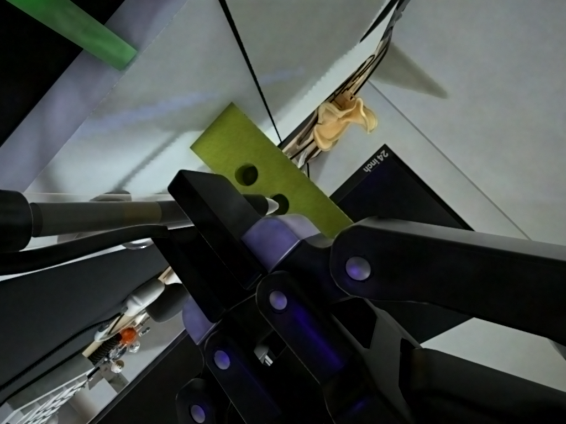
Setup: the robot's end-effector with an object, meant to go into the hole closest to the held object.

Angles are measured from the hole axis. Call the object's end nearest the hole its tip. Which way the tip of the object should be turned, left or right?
It should be turned to the left.
